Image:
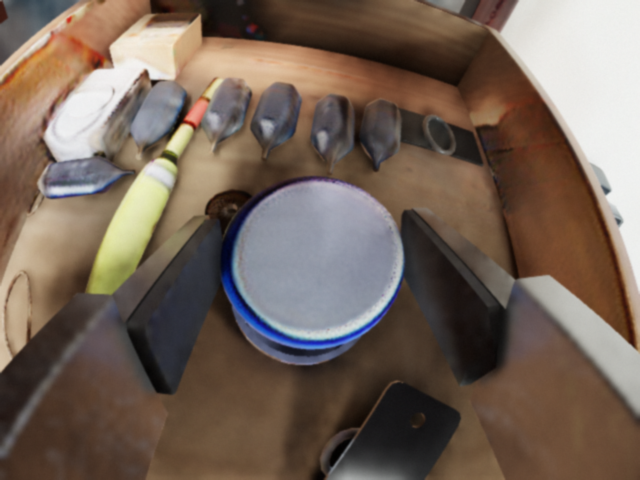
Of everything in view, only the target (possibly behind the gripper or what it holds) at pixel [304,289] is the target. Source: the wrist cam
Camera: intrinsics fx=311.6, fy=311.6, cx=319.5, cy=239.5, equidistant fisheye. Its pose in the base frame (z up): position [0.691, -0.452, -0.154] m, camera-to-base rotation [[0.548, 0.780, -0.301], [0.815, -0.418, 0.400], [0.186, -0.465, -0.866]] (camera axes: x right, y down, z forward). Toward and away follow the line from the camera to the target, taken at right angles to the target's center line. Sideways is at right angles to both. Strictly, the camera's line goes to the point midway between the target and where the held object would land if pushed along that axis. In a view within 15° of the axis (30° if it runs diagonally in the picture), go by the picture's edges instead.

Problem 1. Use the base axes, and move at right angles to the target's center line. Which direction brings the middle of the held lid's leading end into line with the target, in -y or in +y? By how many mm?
-y, 1.2 mm
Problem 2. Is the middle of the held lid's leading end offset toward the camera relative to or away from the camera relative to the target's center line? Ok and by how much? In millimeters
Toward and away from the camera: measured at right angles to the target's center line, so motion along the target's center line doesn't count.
away, 2.4 mm
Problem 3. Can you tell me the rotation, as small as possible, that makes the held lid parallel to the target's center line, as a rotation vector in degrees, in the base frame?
[-9, 6, 0]
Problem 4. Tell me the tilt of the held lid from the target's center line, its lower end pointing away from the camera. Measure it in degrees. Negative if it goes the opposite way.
3.7
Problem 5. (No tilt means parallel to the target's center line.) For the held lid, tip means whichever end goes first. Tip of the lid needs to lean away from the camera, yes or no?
No
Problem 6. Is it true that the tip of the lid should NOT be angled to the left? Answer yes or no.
no
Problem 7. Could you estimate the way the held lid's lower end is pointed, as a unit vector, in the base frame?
[0.10, 0.15, -0.98]
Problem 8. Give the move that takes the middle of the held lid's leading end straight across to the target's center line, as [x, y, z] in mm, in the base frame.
[2.4, -1.2, 0.0]
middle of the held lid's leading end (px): (312, 259)
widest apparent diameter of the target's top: 147 px
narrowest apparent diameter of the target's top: 137 px
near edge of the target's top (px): (275, 358)
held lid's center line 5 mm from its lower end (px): (311, 250)
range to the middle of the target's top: 9.4 cm
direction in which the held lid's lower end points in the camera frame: [-0.01, 0.47, 0.88]
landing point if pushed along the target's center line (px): (303, 281)
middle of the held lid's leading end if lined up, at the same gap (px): (313, 268)
